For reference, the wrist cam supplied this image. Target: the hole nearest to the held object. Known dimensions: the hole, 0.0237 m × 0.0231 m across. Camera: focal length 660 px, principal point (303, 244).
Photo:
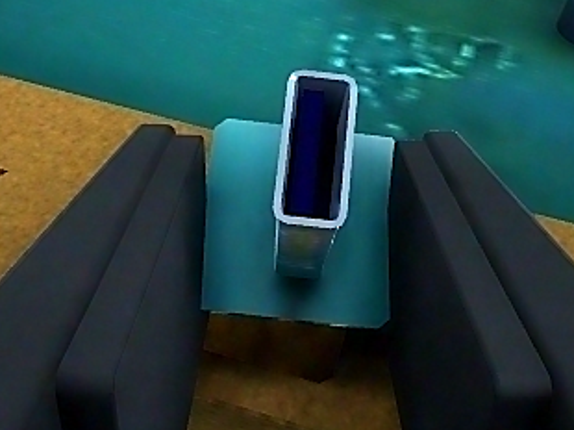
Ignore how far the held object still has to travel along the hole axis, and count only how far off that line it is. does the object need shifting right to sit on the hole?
no
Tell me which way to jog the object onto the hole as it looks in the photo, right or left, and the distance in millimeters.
Left, 3.3 millimeters
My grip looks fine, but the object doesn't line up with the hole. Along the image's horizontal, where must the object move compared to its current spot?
To the left of it.
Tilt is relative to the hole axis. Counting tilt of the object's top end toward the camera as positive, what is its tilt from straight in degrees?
20.2°
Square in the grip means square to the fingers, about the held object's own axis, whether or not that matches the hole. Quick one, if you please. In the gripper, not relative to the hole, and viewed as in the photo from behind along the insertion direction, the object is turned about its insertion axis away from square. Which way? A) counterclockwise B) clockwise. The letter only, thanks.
B
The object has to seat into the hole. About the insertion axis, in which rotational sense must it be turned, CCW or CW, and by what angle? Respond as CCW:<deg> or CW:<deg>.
CW:11.4
